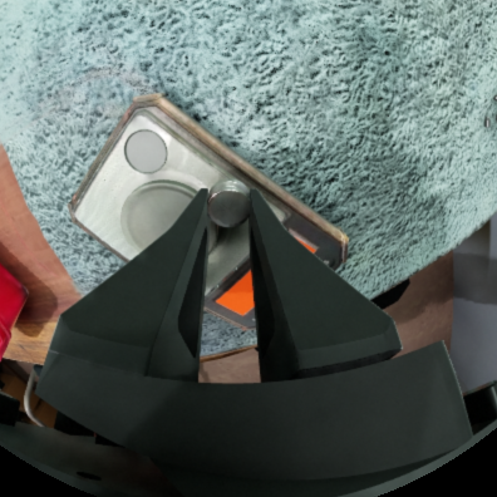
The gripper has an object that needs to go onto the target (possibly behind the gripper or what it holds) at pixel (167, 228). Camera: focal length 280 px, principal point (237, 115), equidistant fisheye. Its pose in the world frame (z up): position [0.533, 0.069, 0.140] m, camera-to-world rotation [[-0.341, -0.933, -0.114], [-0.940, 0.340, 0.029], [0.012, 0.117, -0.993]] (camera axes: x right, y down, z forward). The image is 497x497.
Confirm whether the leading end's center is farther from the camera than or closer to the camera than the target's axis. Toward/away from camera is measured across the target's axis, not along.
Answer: closer

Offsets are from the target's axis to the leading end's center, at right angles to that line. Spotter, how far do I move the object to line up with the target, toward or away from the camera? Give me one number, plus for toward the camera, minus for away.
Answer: -26 mm

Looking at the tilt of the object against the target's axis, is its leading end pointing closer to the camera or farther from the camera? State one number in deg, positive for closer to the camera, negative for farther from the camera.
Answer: 3

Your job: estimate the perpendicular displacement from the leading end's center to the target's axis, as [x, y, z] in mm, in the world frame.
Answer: [-7.7, 32.7, 0.0]

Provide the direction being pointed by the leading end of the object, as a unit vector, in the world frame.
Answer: [0.05, -0.02, -1.00]

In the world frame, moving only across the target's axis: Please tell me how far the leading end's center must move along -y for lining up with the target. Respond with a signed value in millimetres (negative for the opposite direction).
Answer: -33

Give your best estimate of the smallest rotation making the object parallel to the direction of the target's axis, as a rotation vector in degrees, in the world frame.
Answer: [1, 3, 0]

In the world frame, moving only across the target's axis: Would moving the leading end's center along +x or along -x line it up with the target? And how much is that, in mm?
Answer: -x, 8 mm

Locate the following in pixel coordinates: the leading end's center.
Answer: (229, 196)

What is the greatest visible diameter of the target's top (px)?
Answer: 100 px

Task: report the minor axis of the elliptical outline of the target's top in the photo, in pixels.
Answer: 81 px

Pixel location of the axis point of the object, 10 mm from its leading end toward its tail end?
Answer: (228, 208)

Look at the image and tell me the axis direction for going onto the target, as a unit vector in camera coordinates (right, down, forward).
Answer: [-0.01, -0.12, 0.99]

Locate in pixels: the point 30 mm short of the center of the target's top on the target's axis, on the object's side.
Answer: (150, 268)

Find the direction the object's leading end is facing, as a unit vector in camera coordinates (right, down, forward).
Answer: [-0.01, -0.17, 0.99]

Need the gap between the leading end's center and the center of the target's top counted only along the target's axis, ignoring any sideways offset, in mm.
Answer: 4 mm

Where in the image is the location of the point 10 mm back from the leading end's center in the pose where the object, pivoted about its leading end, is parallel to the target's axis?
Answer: (228, 207)

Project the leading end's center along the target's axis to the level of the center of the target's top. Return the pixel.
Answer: (229, 193)

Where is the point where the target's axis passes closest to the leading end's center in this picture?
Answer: (165, 232)
